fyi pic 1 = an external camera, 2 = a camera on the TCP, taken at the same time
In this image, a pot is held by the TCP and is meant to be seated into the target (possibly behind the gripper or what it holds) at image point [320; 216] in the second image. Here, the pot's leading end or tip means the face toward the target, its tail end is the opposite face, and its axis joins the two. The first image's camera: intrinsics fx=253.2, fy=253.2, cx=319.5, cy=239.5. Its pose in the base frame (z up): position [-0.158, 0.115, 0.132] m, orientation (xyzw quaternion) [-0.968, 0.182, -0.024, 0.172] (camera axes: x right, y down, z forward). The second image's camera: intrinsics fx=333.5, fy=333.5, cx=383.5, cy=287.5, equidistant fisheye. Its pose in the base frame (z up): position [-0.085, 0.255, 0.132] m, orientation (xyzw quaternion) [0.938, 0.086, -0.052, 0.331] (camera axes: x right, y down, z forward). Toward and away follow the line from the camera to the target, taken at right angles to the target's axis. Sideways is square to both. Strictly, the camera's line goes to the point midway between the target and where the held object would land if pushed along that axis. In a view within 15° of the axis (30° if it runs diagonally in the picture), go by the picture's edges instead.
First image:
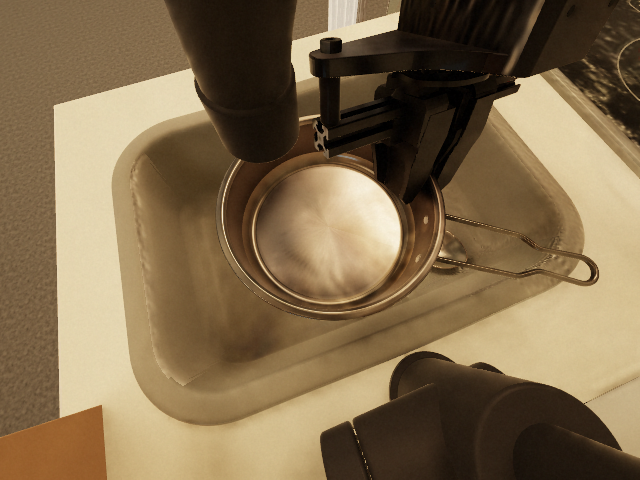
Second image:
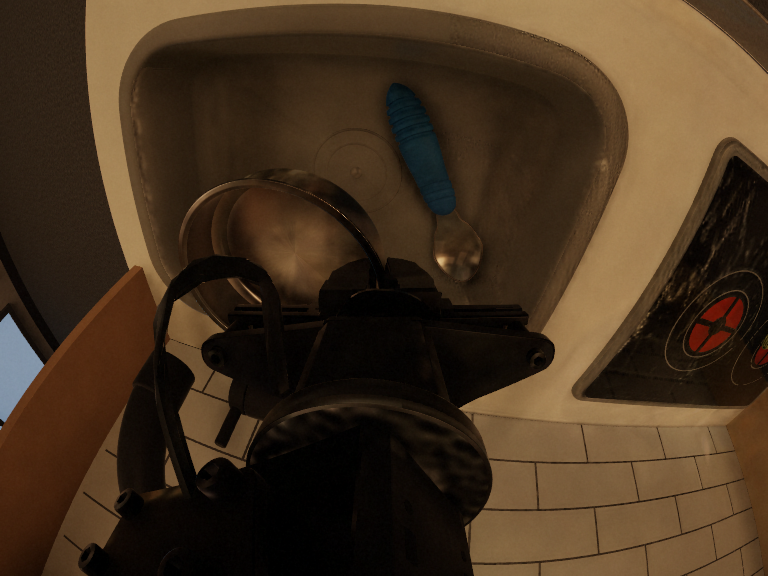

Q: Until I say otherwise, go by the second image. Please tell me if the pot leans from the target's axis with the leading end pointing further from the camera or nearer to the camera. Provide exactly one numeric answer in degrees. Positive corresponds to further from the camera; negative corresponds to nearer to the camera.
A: 0

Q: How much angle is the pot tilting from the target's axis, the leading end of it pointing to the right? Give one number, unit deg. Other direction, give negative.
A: -1

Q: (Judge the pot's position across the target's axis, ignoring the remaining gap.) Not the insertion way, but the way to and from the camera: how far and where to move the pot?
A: 23.9 mm closer to the camera

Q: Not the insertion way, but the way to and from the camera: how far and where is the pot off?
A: 23.9 mm too far from the camera

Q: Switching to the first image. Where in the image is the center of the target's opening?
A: (334, 189)

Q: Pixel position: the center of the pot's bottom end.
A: (328, 227)

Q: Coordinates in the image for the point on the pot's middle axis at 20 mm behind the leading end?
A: (329, 210)

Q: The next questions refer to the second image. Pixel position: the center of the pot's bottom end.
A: (295, 252)

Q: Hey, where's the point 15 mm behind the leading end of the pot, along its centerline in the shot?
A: (284, 270)

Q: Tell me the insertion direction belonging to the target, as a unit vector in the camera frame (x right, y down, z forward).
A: [0.15, -0.61, 0.78]

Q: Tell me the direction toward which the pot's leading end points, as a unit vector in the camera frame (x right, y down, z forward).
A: [0.14, -0.62, 0.77]

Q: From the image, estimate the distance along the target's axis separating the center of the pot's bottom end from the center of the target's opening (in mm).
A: 1.3

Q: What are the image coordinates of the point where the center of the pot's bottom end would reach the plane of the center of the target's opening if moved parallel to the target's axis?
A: (296, 250)

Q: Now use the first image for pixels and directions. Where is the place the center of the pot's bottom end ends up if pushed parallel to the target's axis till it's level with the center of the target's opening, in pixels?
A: (328, 228)

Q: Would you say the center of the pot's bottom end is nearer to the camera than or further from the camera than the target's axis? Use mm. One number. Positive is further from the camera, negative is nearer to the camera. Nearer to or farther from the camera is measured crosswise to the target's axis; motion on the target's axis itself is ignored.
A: -23.8

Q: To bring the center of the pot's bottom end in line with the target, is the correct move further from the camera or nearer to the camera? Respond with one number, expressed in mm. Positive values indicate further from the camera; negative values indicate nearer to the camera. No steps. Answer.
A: 23.8
